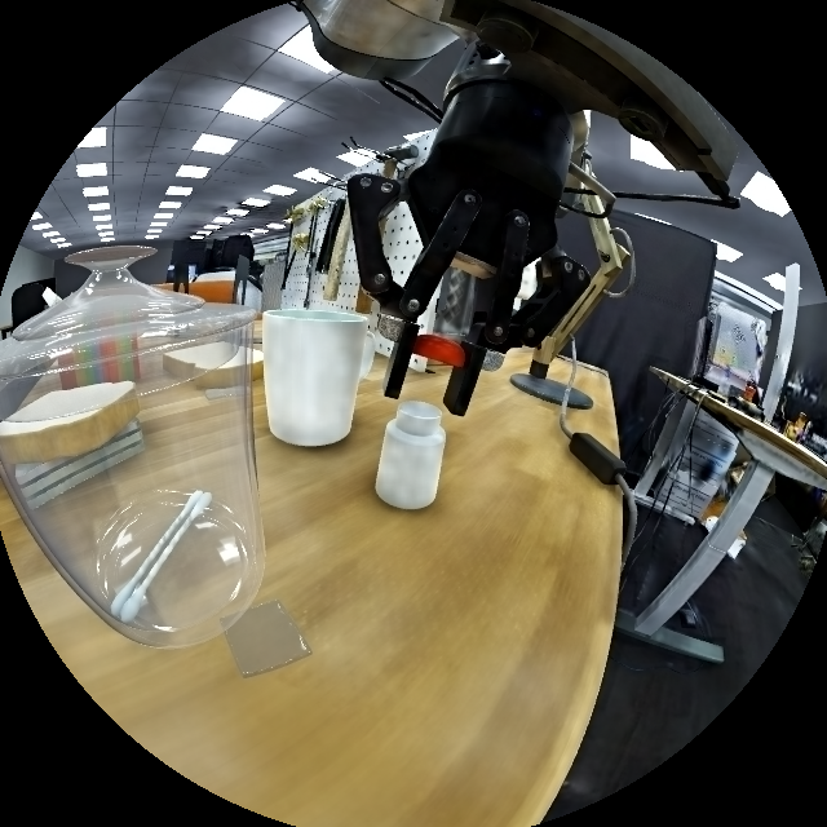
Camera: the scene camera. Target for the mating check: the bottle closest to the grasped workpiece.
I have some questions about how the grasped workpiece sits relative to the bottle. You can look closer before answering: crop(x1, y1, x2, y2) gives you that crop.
crop(370, 320, 500, 450)
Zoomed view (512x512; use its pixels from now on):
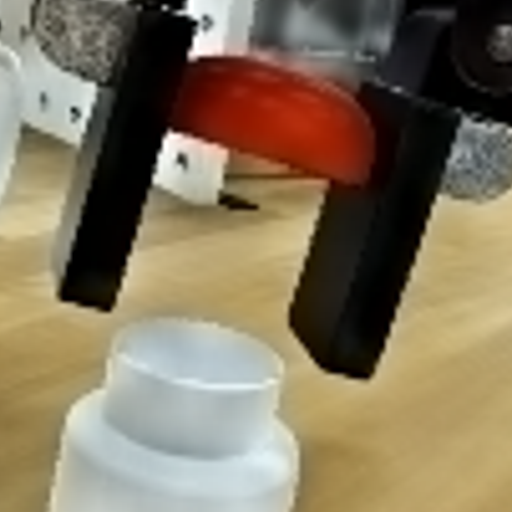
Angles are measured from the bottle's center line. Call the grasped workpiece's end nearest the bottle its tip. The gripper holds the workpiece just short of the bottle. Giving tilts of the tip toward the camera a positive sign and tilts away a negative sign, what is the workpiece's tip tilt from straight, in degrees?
+10°
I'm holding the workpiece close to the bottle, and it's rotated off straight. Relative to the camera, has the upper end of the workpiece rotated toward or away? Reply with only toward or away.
away
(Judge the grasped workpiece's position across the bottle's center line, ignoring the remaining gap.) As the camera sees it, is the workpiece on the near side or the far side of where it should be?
the far side
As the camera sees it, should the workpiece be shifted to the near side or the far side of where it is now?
the near side
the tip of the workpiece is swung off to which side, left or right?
left
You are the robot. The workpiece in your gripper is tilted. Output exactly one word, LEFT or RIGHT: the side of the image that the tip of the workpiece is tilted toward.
LEFT
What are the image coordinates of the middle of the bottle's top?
(199, 349)
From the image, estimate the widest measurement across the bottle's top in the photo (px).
173
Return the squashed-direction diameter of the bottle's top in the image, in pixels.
62
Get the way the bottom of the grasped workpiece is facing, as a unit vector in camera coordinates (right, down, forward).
[-0.28, 0.94, 0.20]
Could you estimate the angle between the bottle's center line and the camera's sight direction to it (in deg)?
69
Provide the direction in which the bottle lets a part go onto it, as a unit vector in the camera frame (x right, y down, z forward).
[-0.16, 0.92, 0.37]
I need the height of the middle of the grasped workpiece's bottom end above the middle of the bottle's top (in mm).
22
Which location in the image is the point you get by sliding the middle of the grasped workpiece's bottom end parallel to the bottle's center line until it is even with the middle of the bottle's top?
(227, 316)
